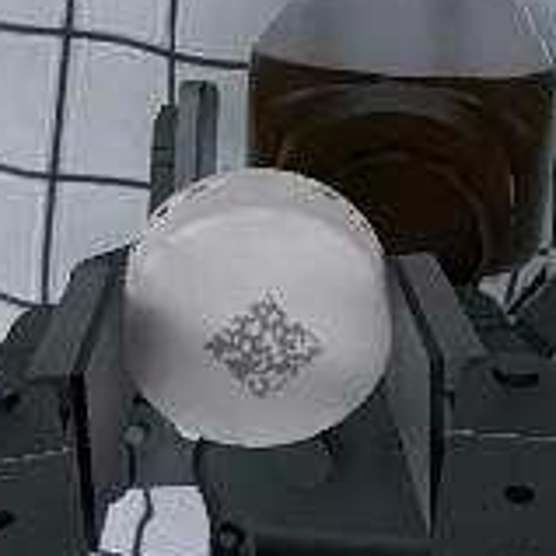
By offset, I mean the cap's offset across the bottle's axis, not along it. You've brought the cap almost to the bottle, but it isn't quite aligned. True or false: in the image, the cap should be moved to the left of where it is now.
False

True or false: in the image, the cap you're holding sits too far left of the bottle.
True

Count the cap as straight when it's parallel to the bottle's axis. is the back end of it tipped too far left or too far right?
right

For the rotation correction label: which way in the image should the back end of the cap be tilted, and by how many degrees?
Left, 9°

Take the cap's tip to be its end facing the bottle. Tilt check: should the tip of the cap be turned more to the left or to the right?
right
